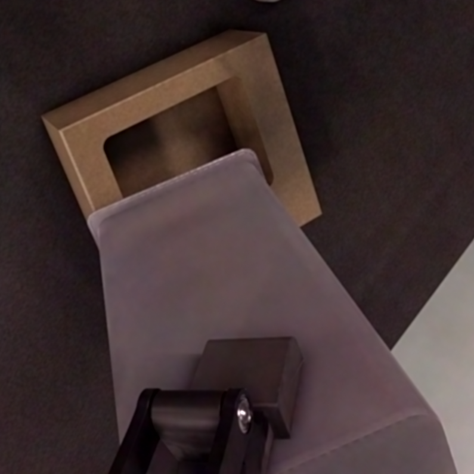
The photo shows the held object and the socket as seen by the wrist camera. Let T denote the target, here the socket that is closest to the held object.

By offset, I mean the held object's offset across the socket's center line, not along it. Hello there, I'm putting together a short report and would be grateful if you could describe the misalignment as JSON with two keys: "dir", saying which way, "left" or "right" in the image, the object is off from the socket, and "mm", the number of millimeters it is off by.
{"dir": "left", "mm": 14.9}
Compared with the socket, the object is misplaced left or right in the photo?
Left
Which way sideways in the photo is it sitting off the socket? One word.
left
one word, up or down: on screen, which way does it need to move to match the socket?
up
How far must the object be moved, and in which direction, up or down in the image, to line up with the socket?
18.8 mm up
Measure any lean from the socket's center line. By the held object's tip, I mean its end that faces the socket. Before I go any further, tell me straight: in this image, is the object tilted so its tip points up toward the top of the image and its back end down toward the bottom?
Yes
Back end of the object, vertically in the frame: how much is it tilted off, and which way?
6°, down
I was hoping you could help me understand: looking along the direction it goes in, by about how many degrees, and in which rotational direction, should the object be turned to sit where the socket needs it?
2° clockwise
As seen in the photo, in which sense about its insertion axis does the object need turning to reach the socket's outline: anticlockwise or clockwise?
clockwise
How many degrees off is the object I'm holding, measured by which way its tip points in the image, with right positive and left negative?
14°
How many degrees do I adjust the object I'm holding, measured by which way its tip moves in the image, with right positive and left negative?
-14°
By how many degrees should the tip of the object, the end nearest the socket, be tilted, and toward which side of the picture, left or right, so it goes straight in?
14° to the left
